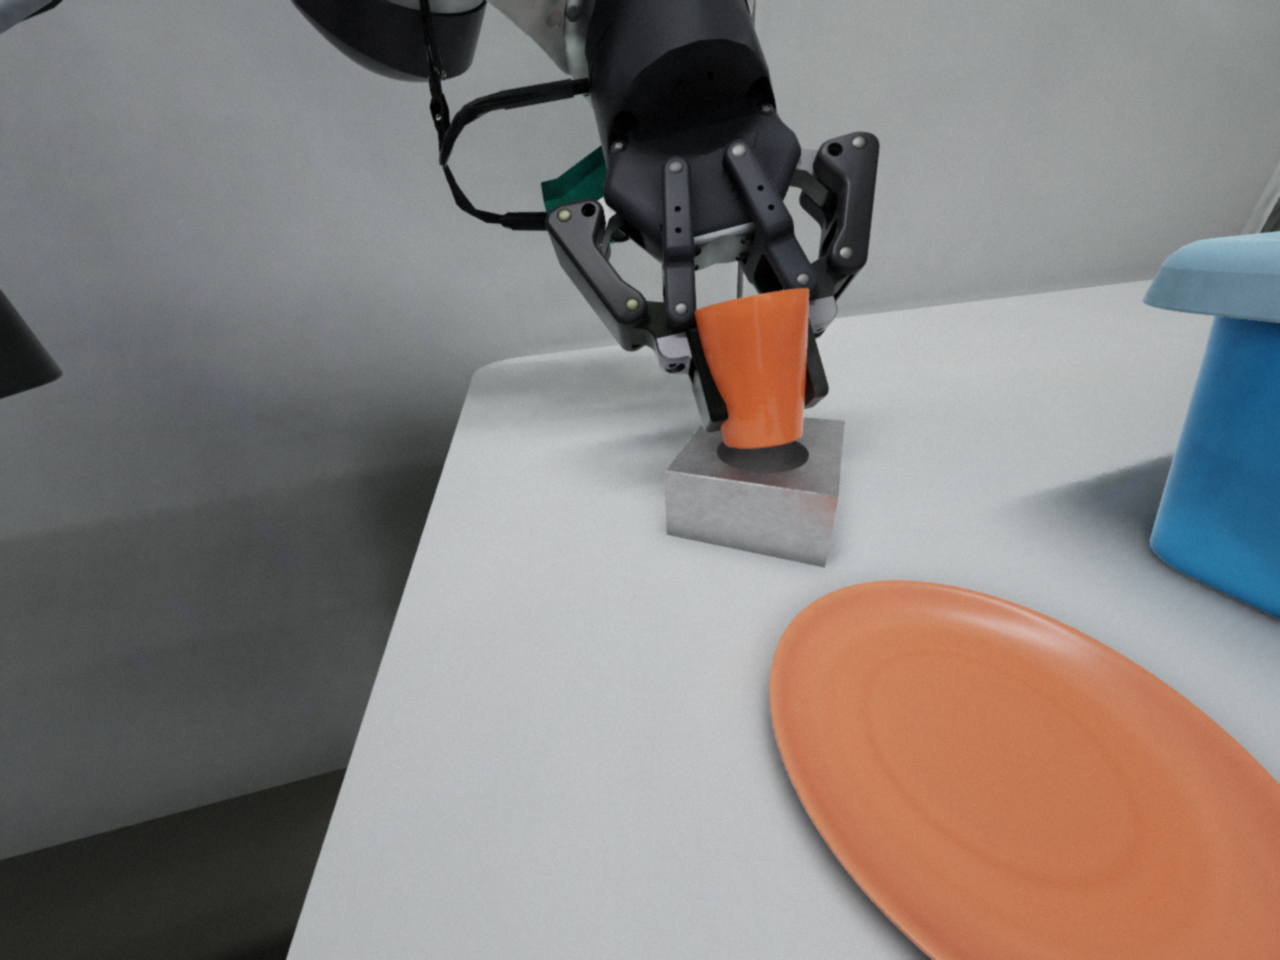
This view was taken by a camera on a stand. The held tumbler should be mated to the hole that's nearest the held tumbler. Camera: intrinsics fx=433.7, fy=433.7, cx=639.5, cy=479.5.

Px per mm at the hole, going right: 2.5
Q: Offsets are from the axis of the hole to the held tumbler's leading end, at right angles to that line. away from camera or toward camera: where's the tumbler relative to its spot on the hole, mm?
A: toward camera, 3 mm
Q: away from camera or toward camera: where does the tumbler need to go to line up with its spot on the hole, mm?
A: away from camera, 3 mm
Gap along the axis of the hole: 7 mm
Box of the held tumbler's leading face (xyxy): [724, 431, 802, 449]
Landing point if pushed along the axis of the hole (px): (761, 454)
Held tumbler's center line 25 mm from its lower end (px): (756, 376)
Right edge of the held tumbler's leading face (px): (802, 435)
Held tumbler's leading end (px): (762, 439)
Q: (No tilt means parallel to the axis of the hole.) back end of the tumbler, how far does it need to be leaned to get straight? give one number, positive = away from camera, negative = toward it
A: -12°
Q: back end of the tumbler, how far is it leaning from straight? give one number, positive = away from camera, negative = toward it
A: +12°
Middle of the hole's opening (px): (761, 451)
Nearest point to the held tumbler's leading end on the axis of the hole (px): (762, 436)
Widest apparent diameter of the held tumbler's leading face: 79 px
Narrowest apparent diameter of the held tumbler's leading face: 16 px
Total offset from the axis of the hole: 3 mm
